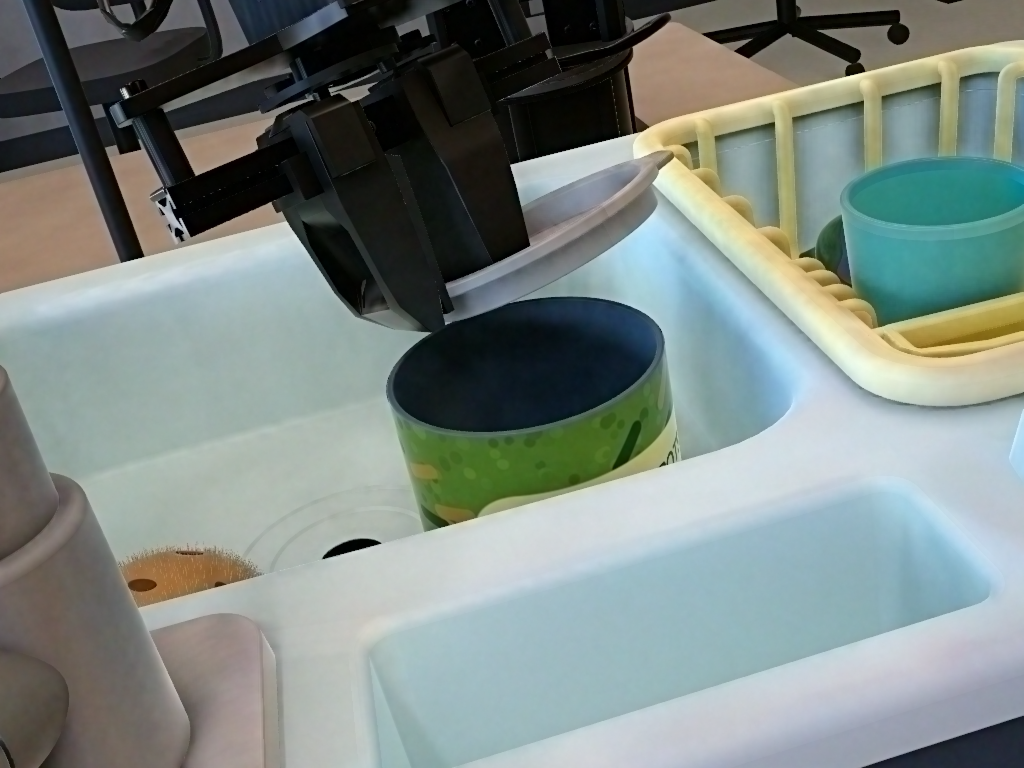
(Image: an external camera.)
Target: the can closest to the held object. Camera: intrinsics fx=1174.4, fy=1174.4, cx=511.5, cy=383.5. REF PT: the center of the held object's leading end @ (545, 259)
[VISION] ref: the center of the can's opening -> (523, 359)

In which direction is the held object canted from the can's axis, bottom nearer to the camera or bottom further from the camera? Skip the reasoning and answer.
Nearer
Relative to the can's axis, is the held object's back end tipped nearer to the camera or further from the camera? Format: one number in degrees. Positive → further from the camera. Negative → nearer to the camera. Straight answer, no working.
12.2
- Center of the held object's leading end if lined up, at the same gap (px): (513, 308)
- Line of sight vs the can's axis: 62.7 degrees
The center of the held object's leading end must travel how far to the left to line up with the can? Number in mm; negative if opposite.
9
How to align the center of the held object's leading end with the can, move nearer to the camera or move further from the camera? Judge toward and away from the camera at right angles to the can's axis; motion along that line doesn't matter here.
Nearer
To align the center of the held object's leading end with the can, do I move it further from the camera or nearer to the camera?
Nearer
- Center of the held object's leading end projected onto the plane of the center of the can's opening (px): (554, 306)
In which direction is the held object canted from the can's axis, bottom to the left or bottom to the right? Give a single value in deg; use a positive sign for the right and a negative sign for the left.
16.4
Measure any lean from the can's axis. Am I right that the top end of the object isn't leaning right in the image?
Yes
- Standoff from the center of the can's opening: 13 mm
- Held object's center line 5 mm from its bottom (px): (535, 240)
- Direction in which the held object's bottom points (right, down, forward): [0.46, 0.85, 0.26]
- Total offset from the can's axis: 26 mm
